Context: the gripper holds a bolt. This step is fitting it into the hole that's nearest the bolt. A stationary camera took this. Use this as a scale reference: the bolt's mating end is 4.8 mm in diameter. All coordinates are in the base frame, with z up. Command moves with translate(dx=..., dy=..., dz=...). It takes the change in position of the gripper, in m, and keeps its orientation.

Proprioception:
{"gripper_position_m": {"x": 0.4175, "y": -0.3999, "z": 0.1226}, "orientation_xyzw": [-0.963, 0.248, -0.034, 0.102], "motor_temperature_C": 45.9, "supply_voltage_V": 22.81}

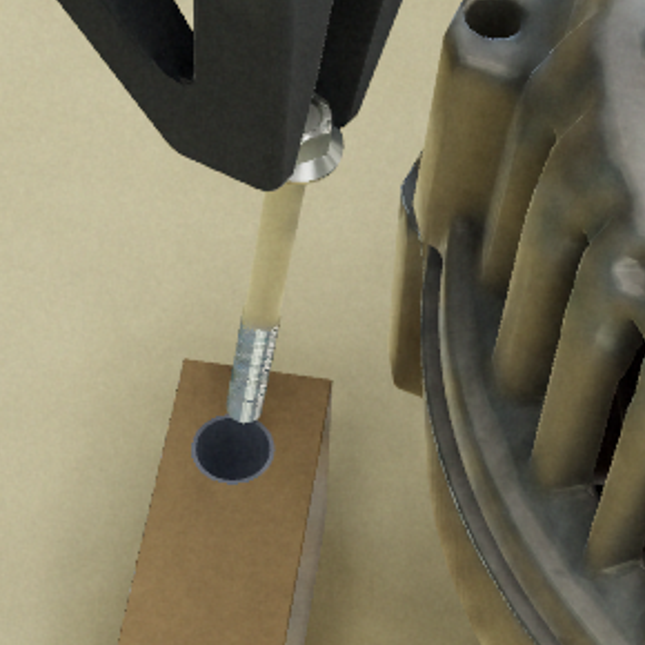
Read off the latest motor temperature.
45.9 C
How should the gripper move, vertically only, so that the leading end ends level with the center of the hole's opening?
translate(dx=0.0000, dy=0.0000, dz=-0.0014)
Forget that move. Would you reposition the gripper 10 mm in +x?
translate(dx=0.0100, dy=0.0000, dz=0.0000)
